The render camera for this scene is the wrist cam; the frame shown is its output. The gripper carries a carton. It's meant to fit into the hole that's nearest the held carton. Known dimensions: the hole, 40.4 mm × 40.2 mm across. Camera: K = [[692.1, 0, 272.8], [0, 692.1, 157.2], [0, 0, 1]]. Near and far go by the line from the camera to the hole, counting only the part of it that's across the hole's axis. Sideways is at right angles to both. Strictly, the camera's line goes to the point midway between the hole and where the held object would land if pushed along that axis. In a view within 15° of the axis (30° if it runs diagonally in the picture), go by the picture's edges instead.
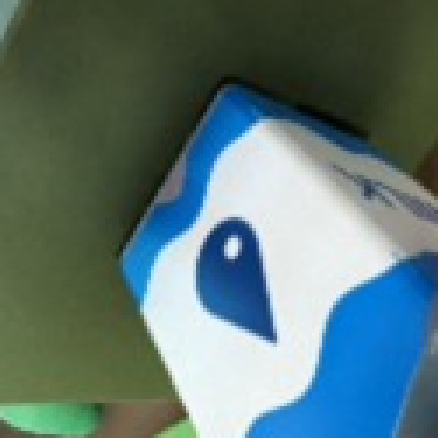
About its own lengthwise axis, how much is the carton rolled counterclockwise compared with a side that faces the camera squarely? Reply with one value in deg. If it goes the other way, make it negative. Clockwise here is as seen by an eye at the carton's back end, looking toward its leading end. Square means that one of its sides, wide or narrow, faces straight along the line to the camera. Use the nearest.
26

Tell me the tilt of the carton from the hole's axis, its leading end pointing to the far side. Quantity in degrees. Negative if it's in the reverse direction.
5

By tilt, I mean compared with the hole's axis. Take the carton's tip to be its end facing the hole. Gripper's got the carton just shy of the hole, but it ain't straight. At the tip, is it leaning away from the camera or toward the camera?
Away
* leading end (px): [247, 199]
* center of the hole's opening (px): [249, 193]
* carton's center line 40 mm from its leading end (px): [368, 352]
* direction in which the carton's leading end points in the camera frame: [-0.46, -0.50, 0.73]
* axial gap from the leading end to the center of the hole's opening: 2 mm
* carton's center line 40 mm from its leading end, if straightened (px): [373, 362]
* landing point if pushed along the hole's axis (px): [242, 192]
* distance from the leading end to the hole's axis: 2 mm
